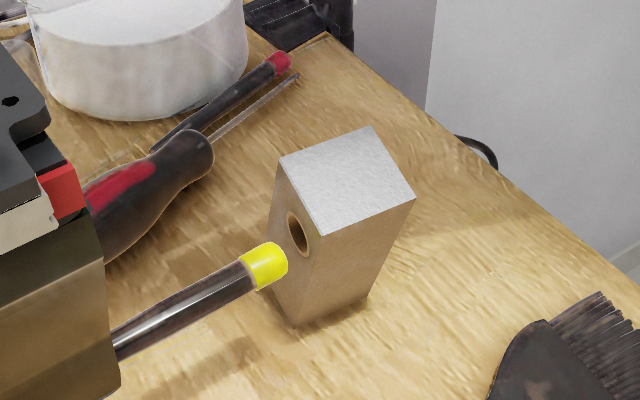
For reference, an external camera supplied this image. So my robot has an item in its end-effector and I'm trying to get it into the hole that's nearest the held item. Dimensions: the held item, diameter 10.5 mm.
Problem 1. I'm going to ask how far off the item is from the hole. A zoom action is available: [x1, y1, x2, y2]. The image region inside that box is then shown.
[120, 130, 380, 390]
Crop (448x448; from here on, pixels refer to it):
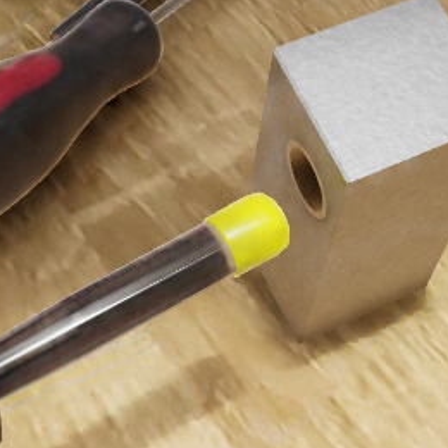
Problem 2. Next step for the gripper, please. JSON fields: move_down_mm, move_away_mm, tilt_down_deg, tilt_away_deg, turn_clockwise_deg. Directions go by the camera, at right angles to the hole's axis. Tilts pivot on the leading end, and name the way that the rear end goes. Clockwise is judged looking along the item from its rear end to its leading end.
{"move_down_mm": -3.8, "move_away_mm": 4.8, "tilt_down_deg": -6, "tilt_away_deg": 5, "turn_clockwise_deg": 0}
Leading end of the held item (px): (276, 217)
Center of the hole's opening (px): (306, 179)
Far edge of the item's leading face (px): (267, 221)
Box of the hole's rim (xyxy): [290, 146, 322, 212]
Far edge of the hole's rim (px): (296, 183)
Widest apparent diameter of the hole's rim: 71 px
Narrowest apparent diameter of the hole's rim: 21 px
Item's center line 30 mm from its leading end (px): (109, 308)
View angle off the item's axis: 70°
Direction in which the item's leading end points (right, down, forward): [0.81, -0.42, 0.41]
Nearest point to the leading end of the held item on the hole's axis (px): (260, 198)
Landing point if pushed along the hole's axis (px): (323, 198)
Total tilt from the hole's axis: 7°
